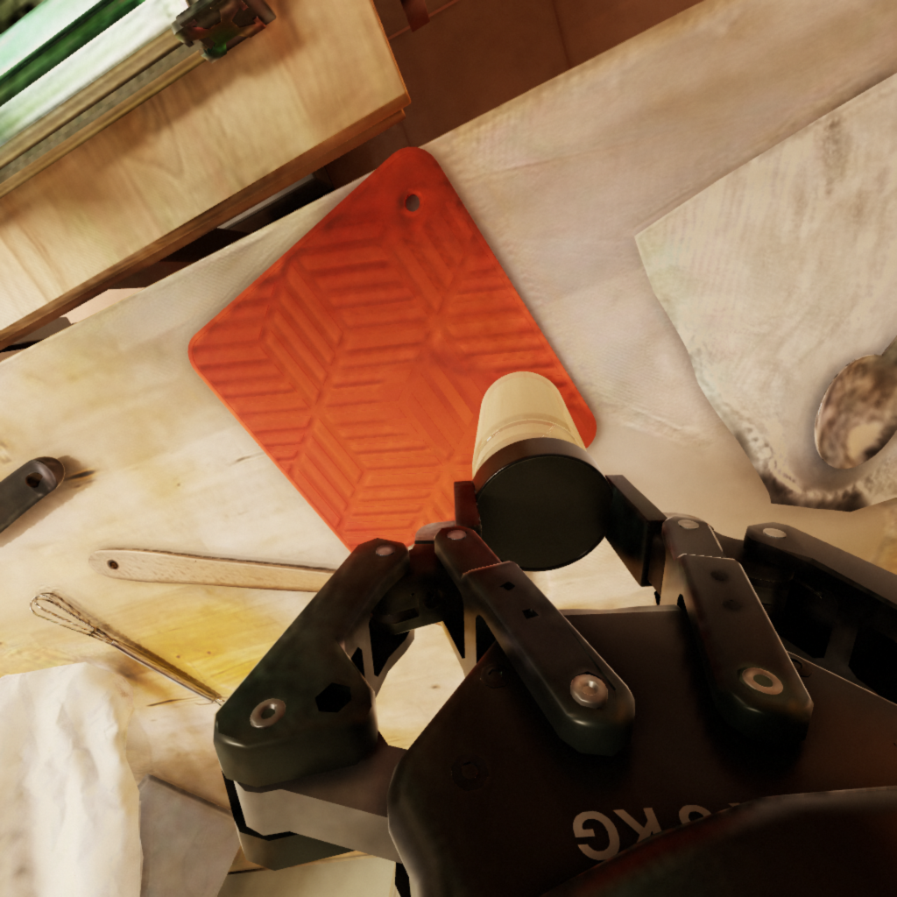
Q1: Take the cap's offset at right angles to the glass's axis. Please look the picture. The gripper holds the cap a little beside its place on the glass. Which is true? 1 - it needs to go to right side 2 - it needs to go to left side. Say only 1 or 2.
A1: 2

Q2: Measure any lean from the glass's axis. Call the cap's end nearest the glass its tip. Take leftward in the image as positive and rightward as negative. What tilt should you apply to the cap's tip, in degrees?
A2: -6°

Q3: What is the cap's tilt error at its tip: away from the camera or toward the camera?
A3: The tip is off by 8° toward the camera.

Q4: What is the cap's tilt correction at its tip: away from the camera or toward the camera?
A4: The tip needs 8° away from the camera.
